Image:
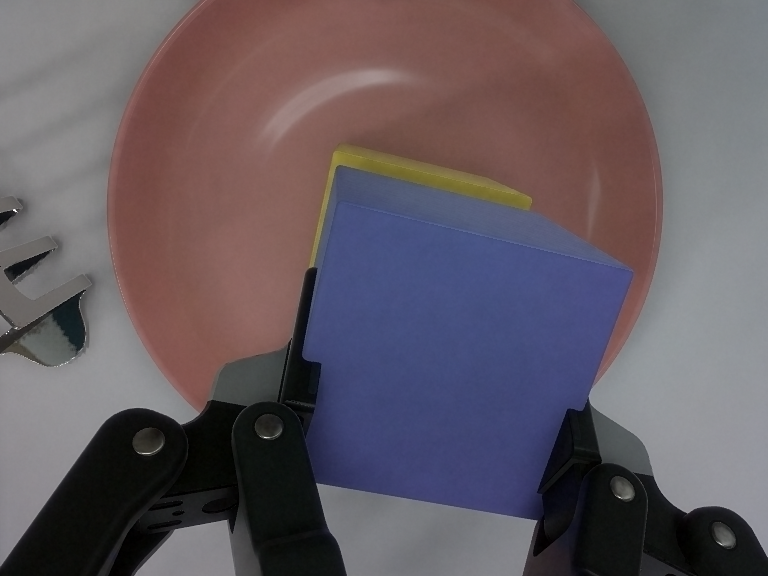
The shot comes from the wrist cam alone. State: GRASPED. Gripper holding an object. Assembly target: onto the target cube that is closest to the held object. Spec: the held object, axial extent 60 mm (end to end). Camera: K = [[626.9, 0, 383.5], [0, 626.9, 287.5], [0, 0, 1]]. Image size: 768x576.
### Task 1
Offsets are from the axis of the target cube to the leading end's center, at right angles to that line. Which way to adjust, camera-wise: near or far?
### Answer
Near.
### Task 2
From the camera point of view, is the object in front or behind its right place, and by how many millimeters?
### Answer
Behind, 2.9 mm
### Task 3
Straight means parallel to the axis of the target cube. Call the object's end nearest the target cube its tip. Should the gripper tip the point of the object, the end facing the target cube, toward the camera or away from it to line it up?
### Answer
Away from it
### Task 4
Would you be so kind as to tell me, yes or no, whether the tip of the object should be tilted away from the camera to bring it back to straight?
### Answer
Yes
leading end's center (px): [413, 287]
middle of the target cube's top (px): [410, 274]
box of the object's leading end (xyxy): [292, 163, 540, 396]
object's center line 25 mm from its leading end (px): [425, 317]
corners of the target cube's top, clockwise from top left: [333, 149], [534, 197], [478, 385], [291, 347]
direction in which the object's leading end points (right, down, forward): [-0.07, -0.30, 0.95]
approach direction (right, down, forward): [-0.05, -0.26, 0.96]
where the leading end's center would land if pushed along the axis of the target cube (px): [412, 283]
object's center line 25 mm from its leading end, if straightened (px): [423, 313]
